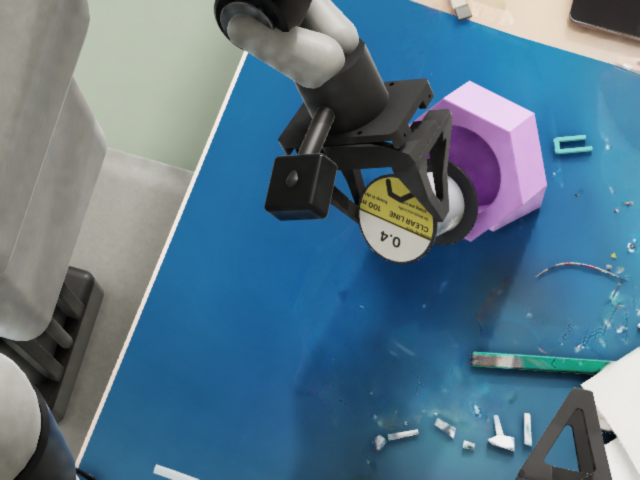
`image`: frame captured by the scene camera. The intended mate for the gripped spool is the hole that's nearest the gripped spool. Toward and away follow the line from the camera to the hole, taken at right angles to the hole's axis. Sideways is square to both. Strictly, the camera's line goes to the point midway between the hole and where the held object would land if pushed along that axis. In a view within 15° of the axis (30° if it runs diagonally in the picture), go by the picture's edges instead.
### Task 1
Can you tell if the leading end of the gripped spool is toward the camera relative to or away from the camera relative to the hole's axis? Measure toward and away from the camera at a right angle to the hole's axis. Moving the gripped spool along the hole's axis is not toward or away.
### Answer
away
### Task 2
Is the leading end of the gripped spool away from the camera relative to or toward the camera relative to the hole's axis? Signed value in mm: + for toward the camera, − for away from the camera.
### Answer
-21
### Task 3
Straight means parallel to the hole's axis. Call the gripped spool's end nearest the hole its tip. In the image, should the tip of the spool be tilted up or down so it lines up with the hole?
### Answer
up
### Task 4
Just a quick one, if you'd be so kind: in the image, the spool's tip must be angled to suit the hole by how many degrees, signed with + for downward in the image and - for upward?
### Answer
-8°
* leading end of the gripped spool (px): [439, 200]
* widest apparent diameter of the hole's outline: 96 px
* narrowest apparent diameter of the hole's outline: 81 px
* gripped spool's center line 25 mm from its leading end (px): [422, 208]
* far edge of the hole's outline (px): [424, 195]
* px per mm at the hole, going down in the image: 1.3
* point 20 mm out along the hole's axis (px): [445, 179]
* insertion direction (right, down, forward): [0.48, -0.35, 0.80]
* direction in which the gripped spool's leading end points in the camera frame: [0.56, -0.23, 0.80]
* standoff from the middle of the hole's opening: 11 mm
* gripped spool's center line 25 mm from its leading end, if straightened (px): [425, 212]
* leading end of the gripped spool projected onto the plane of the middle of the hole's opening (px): [446, 195]
